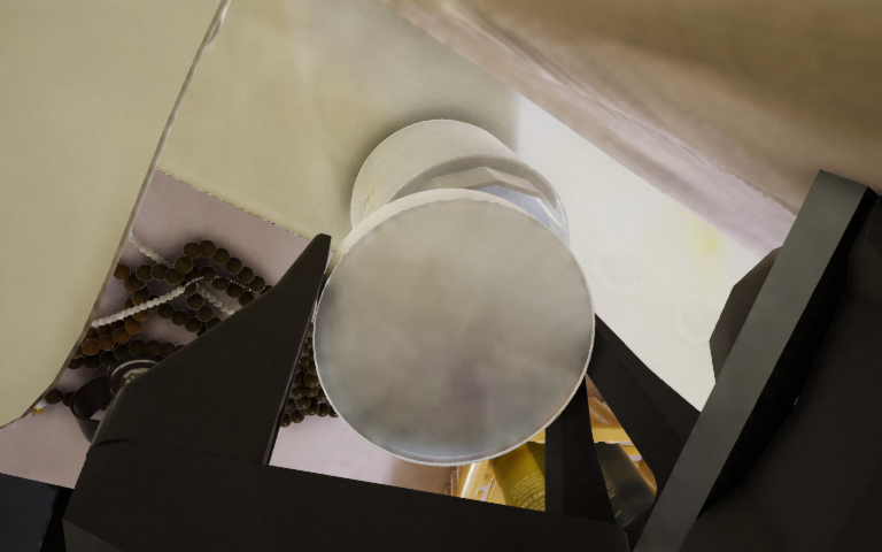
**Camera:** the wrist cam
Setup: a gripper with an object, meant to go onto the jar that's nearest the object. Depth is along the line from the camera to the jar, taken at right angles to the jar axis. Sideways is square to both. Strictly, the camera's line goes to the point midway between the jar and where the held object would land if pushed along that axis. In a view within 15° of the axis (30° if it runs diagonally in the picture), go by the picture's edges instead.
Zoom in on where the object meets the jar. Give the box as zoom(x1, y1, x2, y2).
zoom(160, 2, 710, 552)
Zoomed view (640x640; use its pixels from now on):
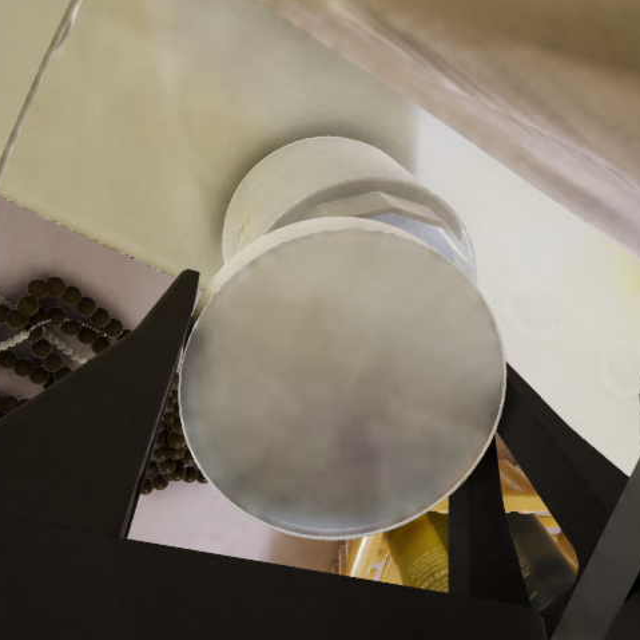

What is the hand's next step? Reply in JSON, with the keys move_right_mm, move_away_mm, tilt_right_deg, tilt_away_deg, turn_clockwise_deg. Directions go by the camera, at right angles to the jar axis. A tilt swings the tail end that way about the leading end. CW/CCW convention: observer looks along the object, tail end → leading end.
{"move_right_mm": 13.2, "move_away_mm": 11.0, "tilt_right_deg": -1, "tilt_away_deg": 15, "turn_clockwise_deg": 0}
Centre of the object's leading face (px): (334, 366)
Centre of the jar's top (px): (374, 316)
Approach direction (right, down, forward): [-0.26, -0.47, 0.85]
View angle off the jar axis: 34 deg
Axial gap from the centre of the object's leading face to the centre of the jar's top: 24.7 mm
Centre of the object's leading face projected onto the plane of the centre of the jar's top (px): (307, 311)
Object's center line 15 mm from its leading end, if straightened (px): (356, 408)
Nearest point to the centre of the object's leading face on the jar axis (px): (410, 370)
